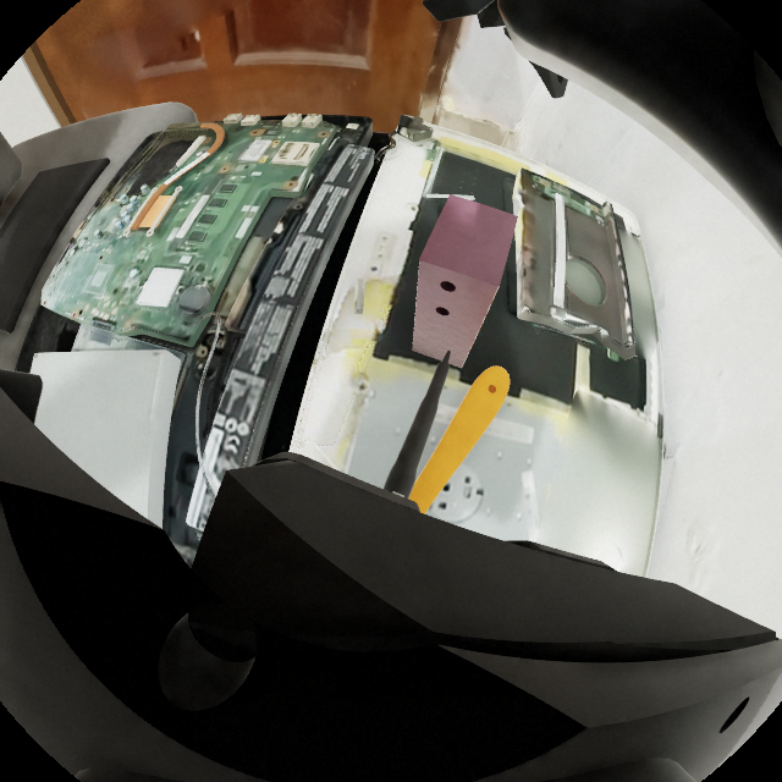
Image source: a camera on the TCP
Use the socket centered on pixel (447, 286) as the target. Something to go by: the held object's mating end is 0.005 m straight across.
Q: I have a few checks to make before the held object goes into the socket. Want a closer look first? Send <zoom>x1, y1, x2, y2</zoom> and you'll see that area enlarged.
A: <zoom>340, 270, 550, 480</zoom>
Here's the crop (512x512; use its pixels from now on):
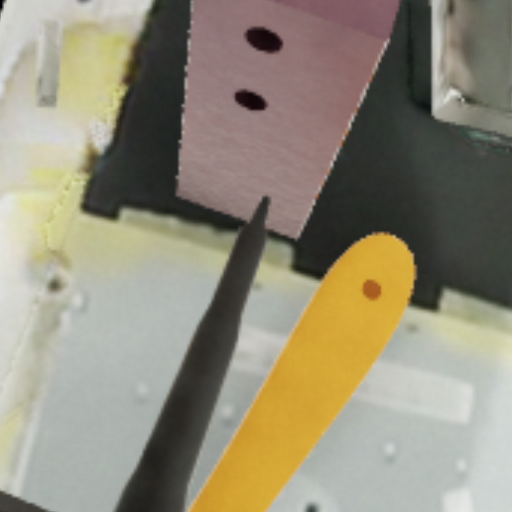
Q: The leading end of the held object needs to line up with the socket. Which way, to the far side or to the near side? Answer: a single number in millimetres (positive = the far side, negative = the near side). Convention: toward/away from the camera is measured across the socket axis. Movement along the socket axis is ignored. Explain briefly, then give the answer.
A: Leading end at (266, 198), socket at (263, 40)
Gap along the axis ≈ 15.2 mm
Pushed straight in, it lands at (294, 119)
Its miss has a component of 63.0 px to the far side
Scale that way ≈ 3.48 px/mm
Offset = 63.0 / 3.48 = 18.1 mm
Answer: -18.1
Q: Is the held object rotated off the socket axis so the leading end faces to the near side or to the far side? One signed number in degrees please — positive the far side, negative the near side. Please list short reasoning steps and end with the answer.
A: Leading end at (266, 198)
30 mm back along its center line: (202, 372)
If it were straight, that would be at (201, 376)
The difference has a component of 3.4 px to the near side
At about 1.5 px/mm, that's 3.4 / 1.5 = 2.3 mm
Its back end leans asin(2.3 / 30) = 4° that way, so its leading end points to the far side
Answer: 4
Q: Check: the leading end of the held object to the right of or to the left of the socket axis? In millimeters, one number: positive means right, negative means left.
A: 8.6
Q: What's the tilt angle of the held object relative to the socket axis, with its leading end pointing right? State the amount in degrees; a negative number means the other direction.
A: 0
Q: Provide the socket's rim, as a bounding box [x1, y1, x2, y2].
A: [245, 27, 282, 52]
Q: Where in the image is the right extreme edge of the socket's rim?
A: (282, 47)
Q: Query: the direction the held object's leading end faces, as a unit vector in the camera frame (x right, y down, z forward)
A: [0.36, -0.87, 0.34]
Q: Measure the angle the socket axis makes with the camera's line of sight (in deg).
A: 55°
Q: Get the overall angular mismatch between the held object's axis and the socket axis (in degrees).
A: 4°
